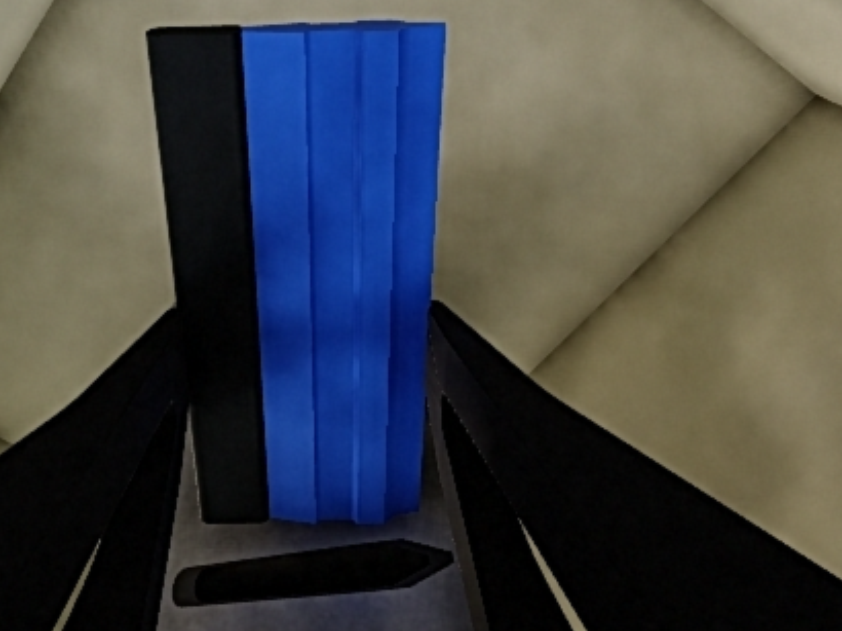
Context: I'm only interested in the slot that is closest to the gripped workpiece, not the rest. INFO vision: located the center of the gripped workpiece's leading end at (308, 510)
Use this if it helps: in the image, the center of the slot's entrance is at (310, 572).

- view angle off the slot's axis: 31.0°
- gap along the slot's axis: 4.0 mm
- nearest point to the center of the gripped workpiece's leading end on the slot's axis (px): (307, 558)
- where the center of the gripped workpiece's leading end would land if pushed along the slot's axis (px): (312, 524)
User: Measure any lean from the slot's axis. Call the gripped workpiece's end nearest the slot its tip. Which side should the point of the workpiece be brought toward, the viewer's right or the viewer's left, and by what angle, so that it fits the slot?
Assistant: The viewer's right, 7.8°
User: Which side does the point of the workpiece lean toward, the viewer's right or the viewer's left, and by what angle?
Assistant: The viewer's left, 7.8°
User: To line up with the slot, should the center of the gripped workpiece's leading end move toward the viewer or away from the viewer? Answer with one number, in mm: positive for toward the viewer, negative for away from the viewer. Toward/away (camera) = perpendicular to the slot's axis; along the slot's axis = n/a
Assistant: 8.1
